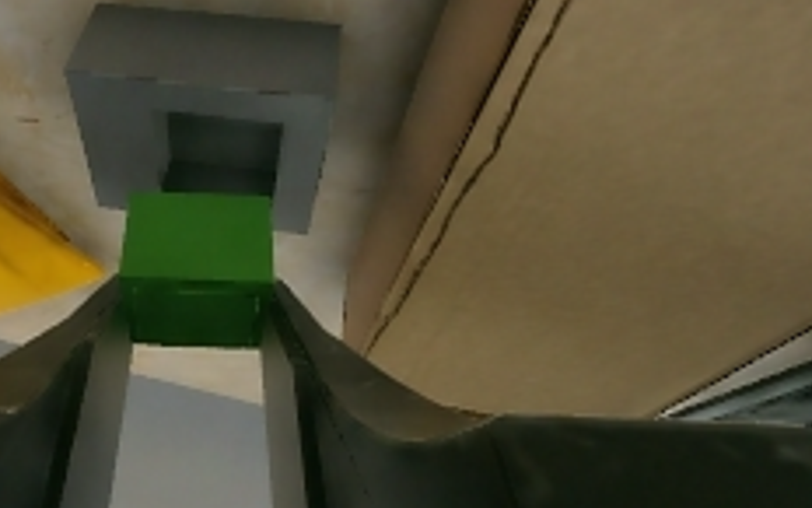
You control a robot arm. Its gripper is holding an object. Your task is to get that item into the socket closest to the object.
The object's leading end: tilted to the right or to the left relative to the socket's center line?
Left
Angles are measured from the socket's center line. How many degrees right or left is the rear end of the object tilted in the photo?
8° right.
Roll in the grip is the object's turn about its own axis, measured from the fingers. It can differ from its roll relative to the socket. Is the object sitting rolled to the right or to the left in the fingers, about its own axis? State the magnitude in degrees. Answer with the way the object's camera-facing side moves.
Right, 2°
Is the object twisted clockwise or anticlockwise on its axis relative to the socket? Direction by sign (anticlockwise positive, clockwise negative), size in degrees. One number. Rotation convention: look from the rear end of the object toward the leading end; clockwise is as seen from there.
-2
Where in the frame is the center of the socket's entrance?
[215, 161]
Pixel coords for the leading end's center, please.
[198, 234]
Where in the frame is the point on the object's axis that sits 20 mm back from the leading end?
[195, 307]
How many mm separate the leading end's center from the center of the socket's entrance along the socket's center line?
26.6 mm
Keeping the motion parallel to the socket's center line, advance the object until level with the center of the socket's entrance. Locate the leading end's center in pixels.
[216, 155]
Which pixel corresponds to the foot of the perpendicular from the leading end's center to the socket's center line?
[198, 240]
